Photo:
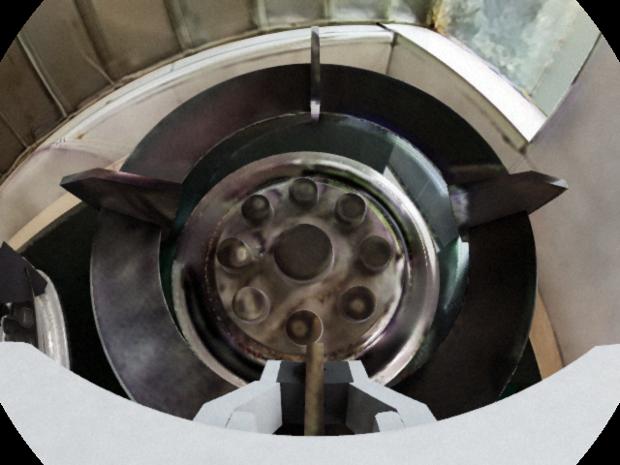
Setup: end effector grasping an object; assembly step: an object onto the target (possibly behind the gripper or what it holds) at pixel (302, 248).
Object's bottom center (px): [314, 238]
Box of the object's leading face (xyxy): [150, 114, 477, 436]
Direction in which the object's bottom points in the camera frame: [0.01, 0.41, 0.91]
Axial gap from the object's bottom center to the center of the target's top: 24.0 mm
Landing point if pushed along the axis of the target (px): [314, 252]
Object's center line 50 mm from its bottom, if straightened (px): [316, 190]
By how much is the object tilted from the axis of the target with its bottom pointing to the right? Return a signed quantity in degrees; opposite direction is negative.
0
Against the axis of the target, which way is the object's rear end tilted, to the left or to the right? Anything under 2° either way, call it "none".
none
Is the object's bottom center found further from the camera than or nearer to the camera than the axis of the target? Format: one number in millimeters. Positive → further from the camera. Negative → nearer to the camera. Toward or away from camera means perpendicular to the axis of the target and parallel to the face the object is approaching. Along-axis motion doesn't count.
-3.0
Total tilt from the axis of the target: 1°
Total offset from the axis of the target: 8.1 mm
